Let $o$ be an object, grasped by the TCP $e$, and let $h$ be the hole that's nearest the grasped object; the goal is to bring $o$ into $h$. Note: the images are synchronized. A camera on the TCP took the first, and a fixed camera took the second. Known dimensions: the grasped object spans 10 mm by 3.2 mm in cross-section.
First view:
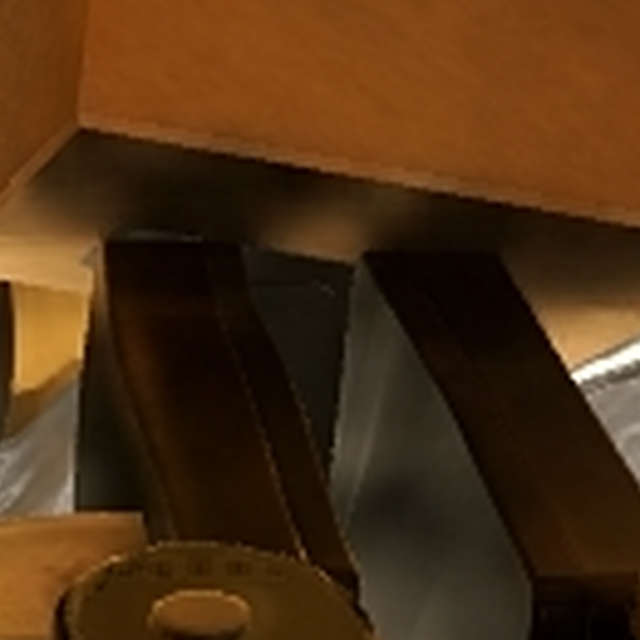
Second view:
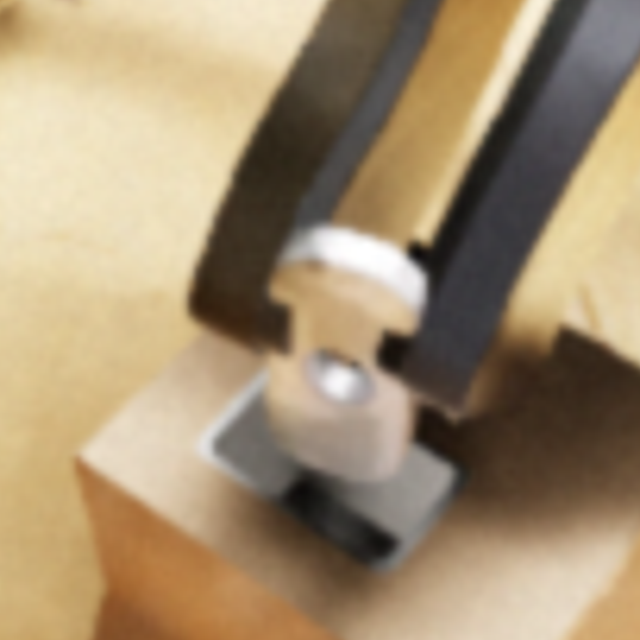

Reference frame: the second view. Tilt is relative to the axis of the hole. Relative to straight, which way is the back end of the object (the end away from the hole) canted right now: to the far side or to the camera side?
Camera side

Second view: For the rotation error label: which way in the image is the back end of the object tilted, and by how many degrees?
Right, 5.5°

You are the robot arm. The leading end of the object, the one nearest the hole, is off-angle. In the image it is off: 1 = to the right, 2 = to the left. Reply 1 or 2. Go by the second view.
2

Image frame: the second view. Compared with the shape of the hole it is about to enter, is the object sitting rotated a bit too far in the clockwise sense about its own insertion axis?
No

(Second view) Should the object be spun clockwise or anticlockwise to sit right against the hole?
clockwise

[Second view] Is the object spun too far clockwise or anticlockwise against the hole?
anticlockwise
